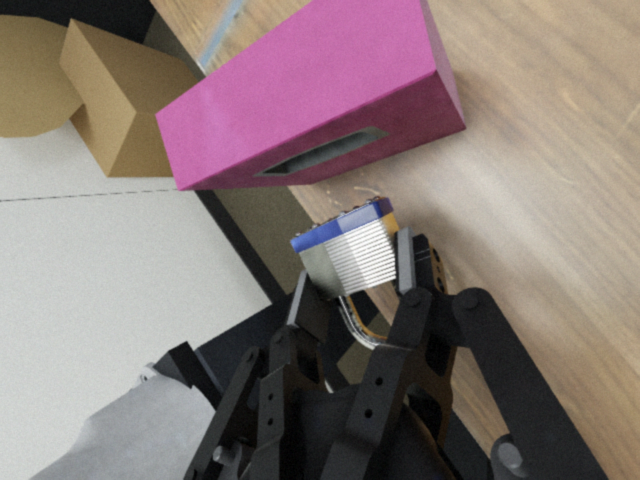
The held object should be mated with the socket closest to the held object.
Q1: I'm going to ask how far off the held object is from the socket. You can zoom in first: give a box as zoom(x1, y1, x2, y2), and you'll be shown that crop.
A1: zoom(170, 100, 470, 400)
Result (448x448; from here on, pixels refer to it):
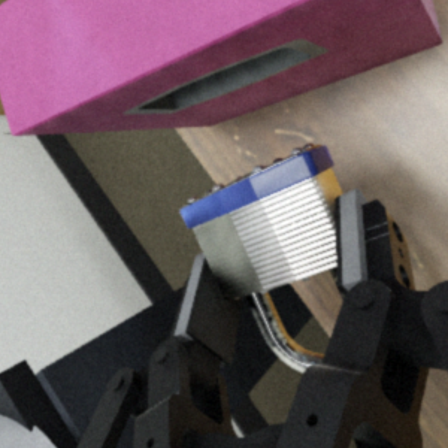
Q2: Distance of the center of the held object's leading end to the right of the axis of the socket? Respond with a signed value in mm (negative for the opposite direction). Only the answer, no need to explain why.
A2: 0
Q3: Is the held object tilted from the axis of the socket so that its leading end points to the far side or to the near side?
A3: far side
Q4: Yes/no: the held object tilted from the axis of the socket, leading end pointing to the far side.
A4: yes
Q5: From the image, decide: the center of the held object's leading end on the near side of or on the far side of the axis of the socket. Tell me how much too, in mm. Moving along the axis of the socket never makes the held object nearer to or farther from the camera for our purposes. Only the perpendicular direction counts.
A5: Can't tell exactly from this view: probably between 1 mm to the near side and 9 mm to the far side. A closer look or another angle would help.
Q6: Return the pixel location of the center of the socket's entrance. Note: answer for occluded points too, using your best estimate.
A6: [222, 83]
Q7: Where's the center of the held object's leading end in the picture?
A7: [247, 171]
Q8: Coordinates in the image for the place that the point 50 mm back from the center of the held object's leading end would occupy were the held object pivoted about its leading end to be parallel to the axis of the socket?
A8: [284, 310]
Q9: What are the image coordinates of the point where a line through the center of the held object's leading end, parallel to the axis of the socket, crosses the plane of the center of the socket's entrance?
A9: [224, 85]
